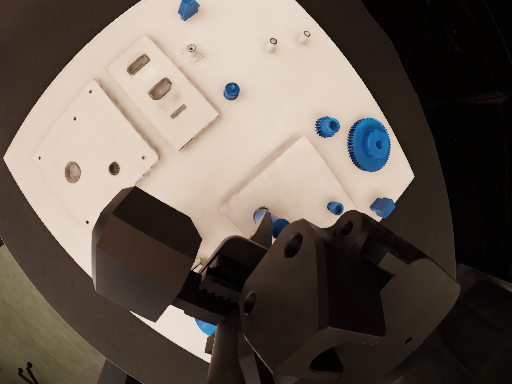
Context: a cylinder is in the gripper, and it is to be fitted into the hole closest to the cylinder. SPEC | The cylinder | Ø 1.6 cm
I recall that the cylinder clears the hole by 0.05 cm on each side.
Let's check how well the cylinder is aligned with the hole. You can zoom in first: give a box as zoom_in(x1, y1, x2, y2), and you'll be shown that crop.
zoom_in(220, 180, 320, 280)
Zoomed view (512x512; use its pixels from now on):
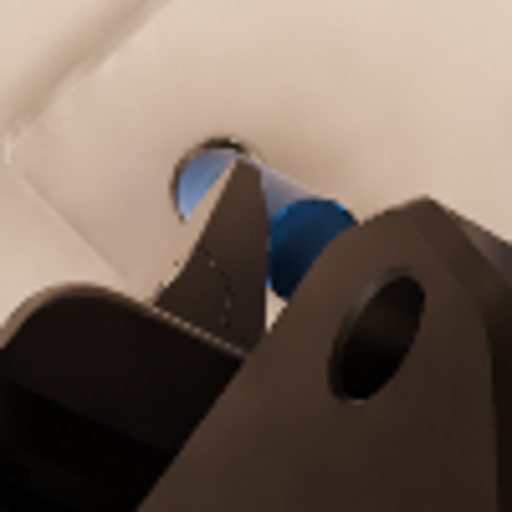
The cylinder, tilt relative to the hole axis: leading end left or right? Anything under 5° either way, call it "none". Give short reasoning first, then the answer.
Leading end at [218, 191]
30 mm back along its center line: [271, 225]
If it were straight, that would be at [264, 241]
The difference has a component of 6.6 px right
At about 6.16 px/mm, that's 6.6 / 6.16 = 1.1 mm
Its rear end leans asin(1.1 / 30) = 2° that way, so its leading end points left
Final answer: none
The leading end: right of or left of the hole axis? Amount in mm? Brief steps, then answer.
Leading end at [218, 191], hole at [218, 186]
Gap along the axis ≈ 1.4 mm
Pushed straight in, it lands at [217, 189]
Its miss has a component of 1.0 px left
Scale that way ≈ 5.35 px/mm
Offset = 1.0 / 5.35 = 0.2 mm
Final answer: left, 0.2 mm
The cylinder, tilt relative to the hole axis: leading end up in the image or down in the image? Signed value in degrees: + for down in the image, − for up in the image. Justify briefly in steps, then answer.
Leading end at [218, 191]
30 mm back along its center line: [271, 225]
If it were straight, that would be at [264, 241]
The difference has a component of 14.5 px up in the image
At about 6.08 px/mm, that's 14.5 / 6.08 = 2.4 mm
Its rear end leans asin(2.4 / 30) = 5° that way, so its leading end points down in the image
Final answer: 5
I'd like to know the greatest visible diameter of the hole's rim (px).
94 px
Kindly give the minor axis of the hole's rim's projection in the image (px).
88 px
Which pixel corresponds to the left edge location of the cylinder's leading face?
[175, 194]
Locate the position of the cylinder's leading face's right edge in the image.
[260, 188]
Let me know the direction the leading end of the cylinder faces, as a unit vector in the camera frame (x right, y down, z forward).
[-0.24, -0.07, 0.97]
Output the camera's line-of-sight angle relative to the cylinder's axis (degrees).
19°
